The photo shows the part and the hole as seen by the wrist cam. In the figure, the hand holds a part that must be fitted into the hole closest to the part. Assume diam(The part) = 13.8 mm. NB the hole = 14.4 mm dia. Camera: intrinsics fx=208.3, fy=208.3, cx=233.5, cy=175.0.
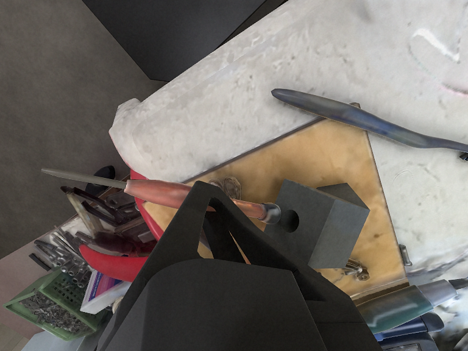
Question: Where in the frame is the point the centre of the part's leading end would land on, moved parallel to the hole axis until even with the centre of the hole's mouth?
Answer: [280, 215]
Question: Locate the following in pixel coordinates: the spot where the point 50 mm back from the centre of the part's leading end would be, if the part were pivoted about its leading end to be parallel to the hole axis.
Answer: [210, 201]
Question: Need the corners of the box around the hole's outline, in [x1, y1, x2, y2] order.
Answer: [281, 209, 299, 232]
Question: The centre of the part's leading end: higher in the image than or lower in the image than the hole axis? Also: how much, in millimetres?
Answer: higher, 2 mm
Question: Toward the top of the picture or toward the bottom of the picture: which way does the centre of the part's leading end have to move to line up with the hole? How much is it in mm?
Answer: down, 2 mm
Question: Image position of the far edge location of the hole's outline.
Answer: [281, 219]
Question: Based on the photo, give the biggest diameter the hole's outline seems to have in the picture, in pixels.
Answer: 23 px
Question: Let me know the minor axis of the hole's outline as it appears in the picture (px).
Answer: 18 px
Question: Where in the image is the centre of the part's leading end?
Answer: [275, 214]
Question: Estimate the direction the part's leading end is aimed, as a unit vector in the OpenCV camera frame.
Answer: [0.82, 0.23, 0.53]
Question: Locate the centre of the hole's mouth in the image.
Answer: [289, 221]
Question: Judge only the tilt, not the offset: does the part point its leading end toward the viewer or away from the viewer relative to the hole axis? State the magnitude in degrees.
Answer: toward, 1 degree
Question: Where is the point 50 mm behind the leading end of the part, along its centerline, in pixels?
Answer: [209, 201]
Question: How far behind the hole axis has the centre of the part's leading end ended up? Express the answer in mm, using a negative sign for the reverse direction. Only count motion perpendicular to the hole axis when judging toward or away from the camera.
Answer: 9
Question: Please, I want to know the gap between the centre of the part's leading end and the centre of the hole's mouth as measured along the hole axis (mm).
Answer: 4 mm
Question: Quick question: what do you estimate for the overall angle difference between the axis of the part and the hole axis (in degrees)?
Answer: 1 degree
